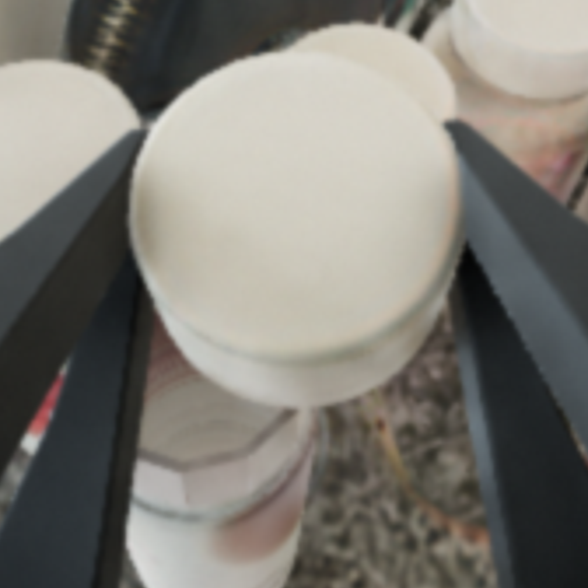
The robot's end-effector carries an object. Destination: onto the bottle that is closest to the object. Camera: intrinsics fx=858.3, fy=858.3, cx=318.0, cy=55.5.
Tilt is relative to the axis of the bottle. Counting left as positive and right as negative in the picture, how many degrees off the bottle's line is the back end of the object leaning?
3°

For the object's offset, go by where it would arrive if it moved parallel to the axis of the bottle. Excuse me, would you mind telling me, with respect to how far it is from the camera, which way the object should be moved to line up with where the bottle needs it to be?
Nearer the camera

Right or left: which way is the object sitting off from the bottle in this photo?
right

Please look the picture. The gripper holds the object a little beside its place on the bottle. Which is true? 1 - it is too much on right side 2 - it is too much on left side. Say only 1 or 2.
1

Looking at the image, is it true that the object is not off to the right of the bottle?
No

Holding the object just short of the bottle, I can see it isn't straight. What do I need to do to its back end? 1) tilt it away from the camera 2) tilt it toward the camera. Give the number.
1
